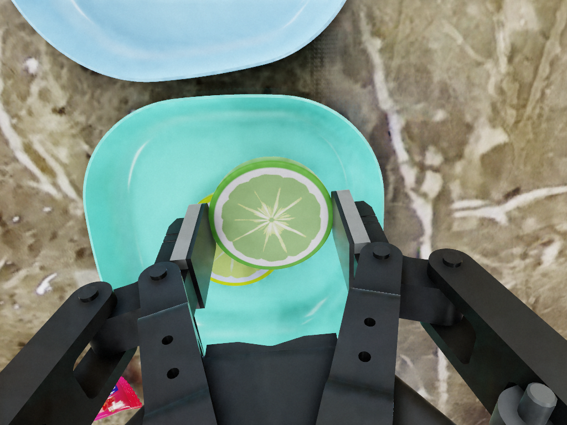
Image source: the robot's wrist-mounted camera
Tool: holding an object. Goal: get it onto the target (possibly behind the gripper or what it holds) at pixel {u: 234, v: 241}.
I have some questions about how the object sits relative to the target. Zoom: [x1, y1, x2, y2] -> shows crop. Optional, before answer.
[100, 10, 440, 350]
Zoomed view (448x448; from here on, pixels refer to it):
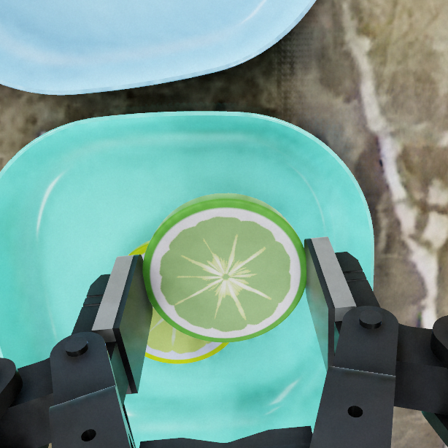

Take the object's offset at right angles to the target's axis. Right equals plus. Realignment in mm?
-16 mm

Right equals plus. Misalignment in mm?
16 mm

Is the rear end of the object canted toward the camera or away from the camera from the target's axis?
Away

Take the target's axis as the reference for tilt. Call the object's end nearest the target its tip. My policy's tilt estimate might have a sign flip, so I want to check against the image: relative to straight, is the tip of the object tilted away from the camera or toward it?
The tip is tilted toward the camera.

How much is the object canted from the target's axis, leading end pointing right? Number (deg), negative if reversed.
0

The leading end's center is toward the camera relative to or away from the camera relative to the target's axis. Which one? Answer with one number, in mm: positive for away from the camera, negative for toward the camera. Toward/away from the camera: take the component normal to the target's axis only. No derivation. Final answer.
-26

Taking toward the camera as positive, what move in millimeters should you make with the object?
-26 mm
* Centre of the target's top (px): [177, 305]
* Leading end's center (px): [225, 264]
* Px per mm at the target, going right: 2.7
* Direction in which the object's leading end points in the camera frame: [-0.05, -0.49, 0.87]
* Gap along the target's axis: 21 mm
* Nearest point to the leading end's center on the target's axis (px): [172, 332]
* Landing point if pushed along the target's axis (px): [223, 243]
